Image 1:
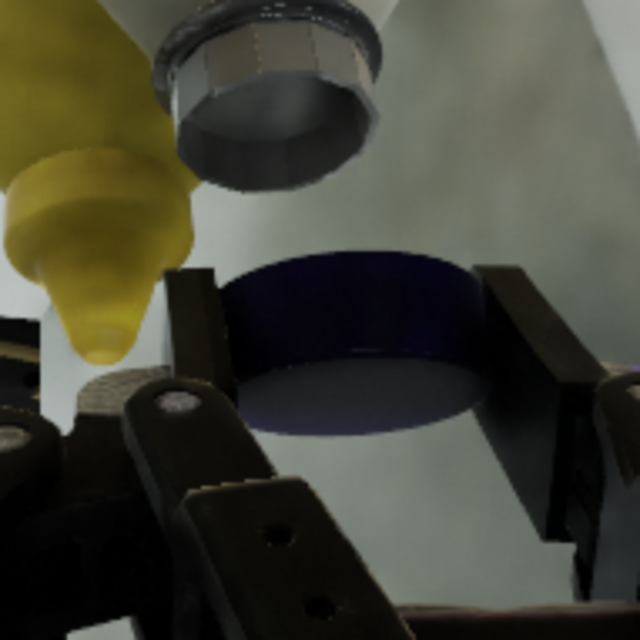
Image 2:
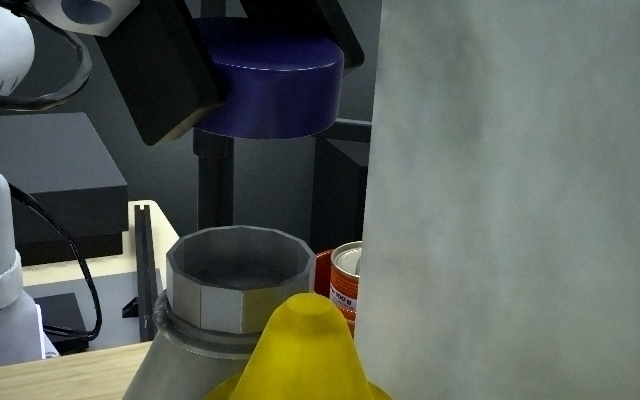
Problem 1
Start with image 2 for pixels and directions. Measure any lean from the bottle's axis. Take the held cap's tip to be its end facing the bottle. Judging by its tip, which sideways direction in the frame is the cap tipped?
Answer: Left
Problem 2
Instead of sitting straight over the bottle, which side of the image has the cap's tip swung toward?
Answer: Left
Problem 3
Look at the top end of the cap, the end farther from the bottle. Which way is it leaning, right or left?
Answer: Right
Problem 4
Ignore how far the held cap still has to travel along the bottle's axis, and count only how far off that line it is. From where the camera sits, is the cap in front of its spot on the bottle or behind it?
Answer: behind
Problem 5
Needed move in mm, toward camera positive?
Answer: 6 mm
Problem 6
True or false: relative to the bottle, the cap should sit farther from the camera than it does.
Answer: False
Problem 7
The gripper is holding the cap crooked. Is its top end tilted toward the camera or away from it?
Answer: toward
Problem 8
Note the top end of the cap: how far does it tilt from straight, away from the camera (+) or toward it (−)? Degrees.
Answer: -7°
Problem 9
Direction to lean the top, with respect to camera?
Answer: Away from the camera.
